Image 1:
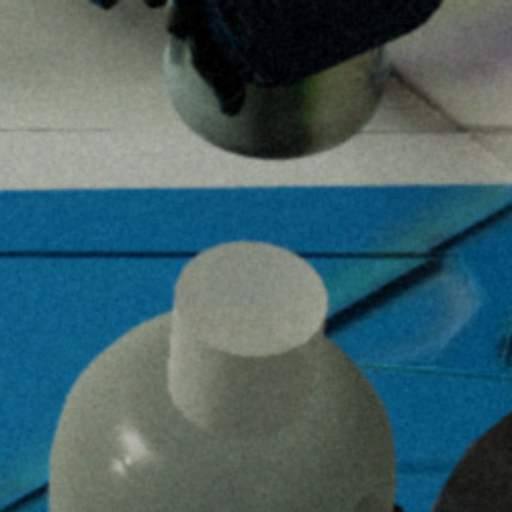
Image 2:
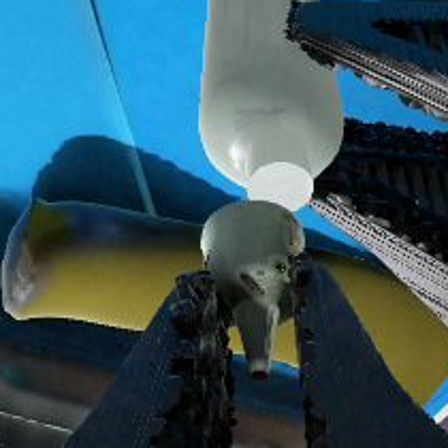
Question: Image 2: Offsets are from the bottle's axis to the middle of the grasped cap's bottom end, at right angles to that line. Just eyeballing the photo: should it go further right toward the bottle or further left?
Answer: It should go further right.
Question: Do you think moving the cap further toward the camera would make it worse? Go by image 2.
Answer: Yes
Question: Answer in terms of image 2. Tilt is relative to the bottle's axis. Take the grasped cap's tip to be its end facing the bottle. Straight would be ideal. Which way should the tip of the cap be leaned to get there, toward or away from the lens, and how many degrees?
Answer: Away from the lens, 4°
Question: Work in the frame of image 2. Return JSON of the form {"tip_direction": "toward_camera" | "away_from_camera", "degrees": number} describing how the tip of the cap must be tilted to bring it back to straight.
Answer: {"tip_direction": "away_from_camera", "degrees": 4}
